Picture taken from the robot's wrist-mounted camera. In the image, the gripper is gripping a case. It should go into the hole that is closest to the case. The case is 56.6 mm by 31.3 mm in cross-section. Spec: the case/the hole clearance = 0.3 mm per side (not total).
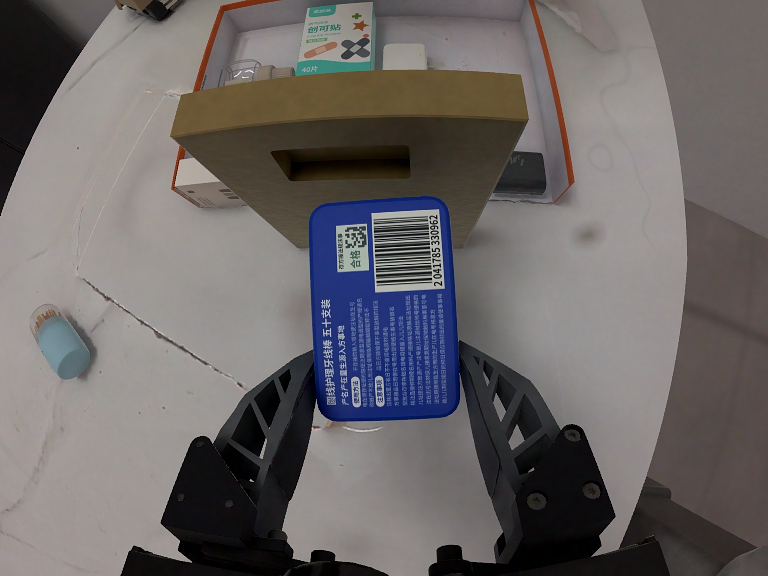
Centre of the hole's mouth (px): (343, 164)
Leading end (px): (379, 207)
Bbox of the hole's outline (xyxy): [268, 145, 410, 181]
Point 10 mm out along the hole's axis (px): (342, 185)
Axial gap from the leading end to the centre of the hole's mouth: 17.4 mm
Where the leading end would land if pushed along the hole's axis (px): (380, 170)
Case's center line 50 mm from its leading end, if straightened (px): (377, 325)
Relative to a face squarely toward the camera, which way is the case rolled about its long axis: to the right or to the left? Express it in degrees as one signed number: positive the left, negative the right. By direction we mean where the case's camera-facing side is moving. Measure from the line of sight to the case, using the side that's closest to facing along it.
3
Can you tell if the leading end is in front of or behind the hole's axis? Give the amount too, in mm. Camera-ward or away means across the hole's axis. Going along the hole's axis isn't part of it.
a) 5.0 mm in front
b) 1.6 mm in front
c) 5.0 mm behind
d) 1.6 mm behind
c
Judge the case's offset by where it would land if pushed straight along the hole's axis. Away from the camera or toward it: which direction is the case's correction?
Toward the camera.
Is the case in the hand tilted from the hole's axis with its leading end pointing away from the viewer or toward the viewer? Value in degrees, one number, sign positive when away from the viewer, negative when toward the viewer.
-4
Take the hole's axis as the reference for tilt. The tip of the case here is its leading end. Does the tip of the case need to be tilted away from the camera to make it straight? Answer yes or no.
yes
